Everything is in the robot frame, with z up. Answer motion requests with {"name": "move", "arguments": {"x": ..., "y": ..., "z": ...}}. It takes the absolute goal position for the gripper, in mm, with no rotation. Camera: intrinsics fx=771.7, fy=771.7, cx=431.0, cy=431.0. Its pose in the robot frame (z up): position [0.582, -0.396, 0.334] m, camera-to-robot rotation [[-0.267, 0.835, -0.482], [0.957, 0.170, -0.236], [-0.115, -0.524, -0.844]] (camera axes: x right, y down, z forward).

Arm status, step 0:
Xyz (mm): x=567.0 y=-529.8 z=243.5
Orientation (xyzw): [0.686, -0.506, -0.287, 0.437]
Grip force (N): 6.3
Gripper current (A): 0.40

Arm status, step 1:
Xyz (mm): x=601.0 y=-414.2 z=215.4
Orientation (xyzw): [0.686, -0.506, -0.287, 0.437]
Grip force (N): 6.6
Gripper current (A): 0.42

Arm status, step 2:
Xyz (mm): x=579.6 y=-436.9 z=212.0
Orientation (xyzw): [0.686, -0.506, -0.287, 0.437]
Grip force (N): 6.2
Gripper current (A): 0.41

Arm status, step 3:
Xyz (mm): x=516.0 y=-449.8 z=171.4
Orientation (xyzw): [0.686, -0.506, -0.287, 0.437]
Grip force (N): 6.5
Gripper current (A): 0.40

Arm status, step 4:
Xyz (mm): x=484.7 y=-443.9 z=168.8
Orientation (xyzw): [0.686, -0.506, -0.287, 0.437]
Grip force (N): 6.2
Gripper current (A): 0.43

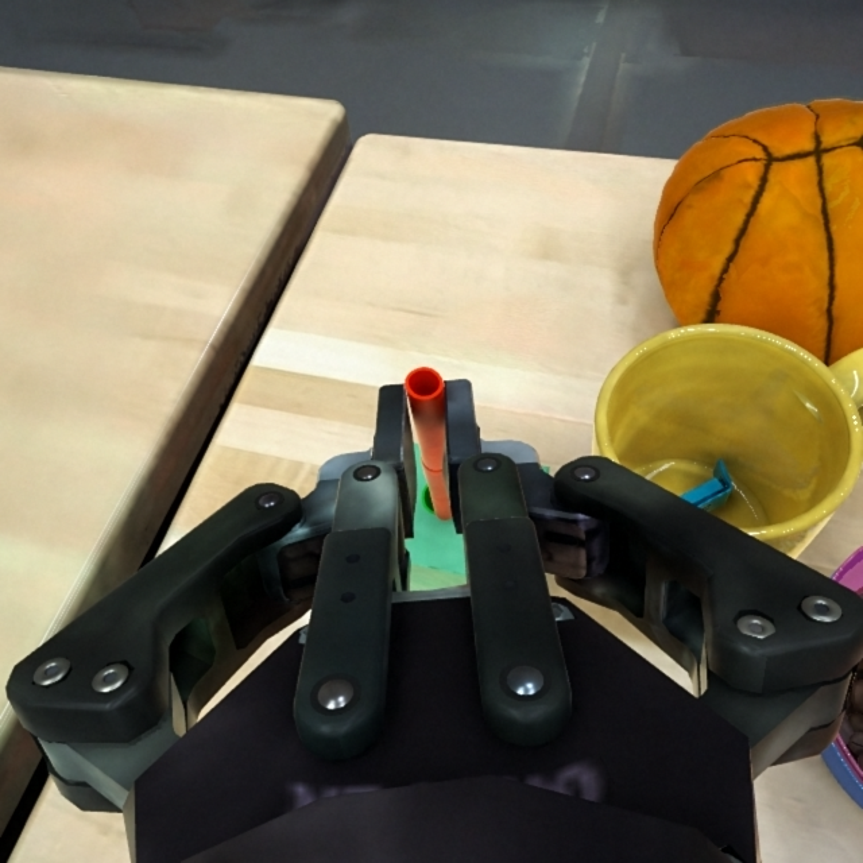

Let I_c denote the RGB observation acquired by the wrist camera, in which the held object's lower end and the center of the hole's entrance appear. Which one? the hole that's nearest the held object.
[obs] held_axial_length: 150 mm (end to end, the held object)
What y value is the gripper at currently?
-443.9
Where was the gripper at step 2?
x=579.6 y=-436.9 z=212.0
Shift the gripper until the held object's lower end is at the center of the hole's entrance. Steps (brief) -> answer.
Now at x=484.7 y=-443.9 z=168.8
Move by x=-6.5 y=-3.6 z=-2.4
x: 484.7 - 6.5 = 478.2
y: -443.9 - 3.6 = -447.5
z: 168.8 - 2.4 = 166.4
=> {"name": "move", "arguments": {"x": 478.2, "y": -447.5, "z": 166.4}}
